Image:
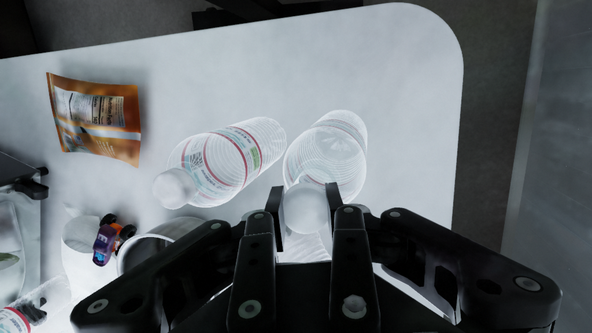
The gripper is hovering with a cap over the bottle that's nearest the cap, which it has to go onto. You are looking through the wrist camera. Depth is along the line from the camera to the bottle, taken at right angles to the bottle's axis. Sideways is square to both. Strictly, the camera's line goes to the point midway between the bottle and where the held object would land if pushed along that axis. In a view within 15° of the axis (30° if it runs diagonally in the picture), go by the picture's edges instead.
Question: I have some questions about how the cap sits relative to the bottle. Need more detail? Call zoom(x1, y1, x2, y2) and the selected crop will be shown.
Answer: zoom(250, 140, 360, 250)
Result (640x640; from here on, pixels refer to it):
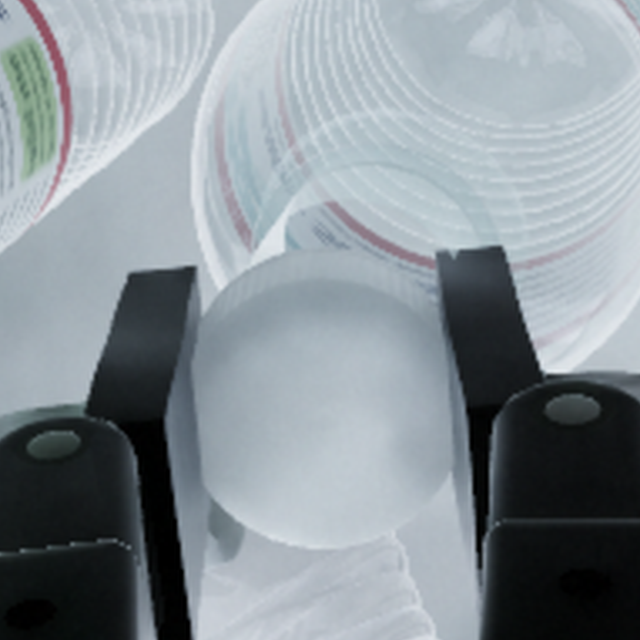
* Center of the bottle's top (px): (375, 271)
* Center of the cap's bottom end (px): (323, 379)
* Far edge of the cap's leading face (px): (268, 496)
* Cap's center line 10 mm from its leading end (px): (323, 414)
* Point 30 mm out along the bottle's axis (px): (317, 386)
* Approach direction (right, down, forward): [0.24, -0.28, 0.93]
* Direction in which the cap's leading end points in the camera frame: [0.03, -0.19, 0.98]
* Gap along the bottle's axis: 1.61 cm
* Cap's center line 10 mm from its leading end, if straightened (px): (301, 423)
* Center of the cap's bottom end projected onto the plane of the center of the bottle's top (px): (353, 319)
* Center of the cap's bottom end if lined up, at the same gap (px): (346, 328)
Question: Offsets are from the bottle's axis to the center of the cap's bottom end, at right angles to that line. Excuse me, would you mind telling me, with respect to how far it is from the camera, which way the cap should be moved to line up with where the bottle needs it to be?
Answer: Nearer the camera
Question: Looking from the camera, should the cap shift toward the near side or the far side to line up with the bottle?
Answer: Near side
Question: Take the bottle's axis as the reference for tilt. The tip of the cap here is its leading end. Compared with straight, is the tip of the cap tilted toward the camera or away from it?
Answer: The tip is tilted 10° away from the camera.
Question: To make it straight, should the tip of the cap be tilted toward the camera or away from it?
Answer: The tip should be tilted 10° toward the camera.
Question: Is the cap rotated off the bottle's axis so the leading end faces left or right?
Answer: Left
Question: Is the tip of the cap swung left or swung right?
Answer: It's swung left.
